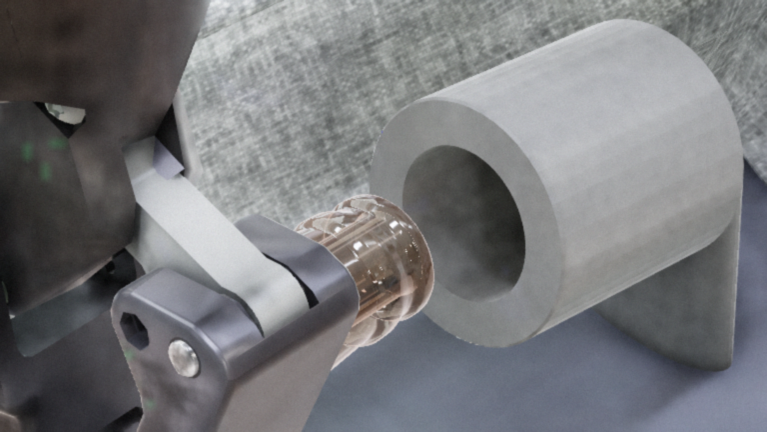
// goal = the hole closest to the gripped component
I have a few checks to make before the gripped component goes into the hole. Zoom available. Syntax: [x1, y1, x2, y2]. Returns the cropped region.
[290, 100, 570, 380]
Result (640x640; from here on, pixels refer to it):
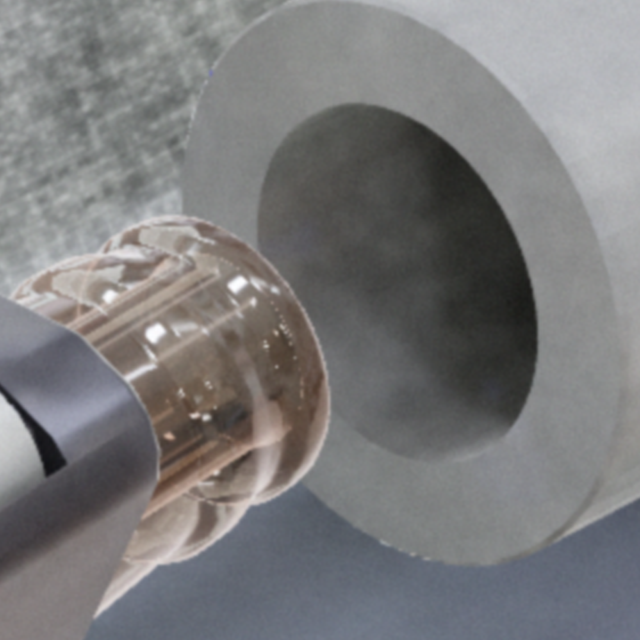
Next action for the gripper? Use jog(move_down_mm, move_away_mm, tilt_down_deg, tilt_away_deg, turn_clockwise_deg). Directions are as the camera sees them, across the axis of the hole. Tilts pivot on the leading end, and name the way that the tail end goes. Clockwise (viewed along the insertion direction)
jog(1.3, -3.0, -5, -1, 0)
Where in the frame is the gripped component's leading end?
[225, 347]
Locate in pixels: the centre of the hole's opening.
[394, 284]
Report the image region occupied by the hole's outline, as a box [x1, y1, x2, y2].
[257, 103, 537, 462]
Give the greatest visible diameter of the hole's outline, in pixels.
378 px
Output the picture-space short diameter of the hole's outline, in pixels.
253 px
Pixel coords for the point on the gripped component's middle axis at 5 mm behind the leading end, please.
[186, 371]
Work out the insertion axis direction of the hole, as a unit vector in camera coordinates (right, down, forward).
[0.69, -0.31, 0.65]
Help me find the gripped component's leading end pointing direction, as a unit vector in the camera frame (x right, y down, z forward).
[0.66, -0.40, 0.64]
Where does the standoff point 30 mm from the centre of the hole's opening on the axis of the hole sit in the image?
[153, 398]
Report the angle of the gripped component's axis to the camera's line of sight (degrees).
50.8 degrees
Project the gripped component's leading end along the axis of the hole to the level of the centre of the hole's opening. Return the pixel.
[367, 280]
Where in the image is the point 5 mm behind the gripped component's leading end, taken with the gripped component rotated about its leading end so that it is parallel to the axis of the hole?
[184, 366]
